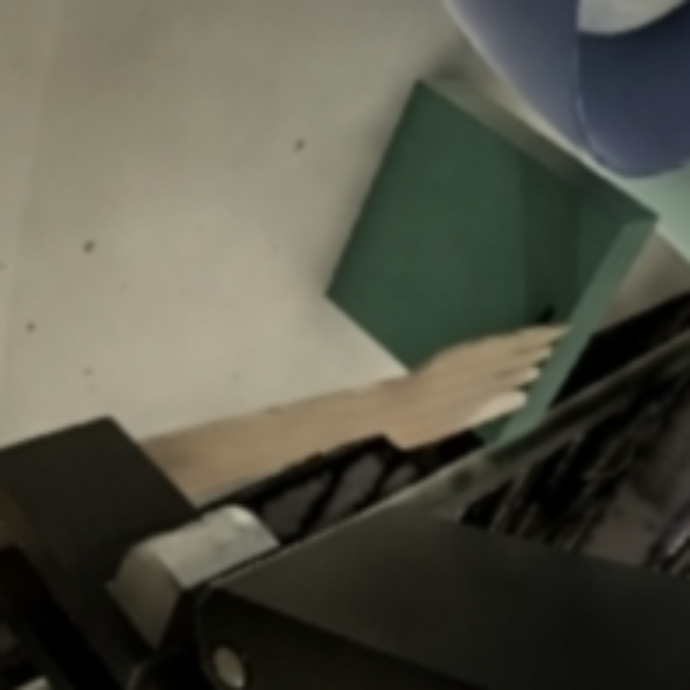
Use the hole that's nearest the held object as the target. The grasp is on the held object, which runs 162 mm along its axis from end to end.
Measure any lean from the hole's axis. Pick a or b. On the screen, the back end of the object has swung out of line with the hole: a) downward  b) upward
b
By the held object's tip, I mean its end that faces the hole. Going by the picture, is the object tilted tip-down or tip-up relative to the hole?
tip-down
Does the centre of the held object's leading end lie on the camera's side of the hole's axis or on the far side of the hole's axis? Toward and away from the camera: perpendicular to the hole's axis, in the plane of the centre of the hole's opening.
Camera's side
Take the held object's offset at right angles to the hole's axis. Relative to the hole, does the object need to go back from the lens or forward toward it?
Back from the lens, 4.8 mm.
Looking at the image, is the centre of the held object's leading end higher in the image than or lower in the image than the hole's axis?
Lower
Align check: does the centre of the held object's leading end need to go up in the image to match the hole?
Yes
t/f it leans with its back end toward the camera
false
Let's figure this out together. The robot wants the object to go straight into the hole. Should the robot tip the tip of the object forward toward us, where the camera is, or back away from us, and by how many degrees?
Back away from us, 2 degrees.
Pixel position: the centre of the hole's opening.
[525, 349]
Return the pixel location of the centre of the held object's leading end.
[543, 362]
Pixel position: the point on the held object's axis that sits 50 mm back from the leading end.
[407, 401]
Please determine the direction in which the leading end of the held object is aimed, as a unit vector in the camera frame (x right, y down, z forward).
[0.69, -0.17, 0.70]
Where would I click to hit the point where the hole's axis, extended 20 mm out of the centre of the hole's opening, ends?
[480, 366]
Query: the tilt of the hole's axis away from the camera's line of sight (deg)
34 deg
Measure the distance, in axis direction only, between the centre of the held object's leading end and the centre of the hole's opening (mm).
1.8 mm
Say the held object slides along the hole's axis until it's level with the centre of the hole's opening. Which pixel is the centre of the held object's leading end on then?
[547, 361]
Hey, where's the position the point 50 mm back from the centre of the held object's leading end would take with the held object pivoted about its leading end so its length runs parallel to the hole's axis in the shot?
[418, 414]
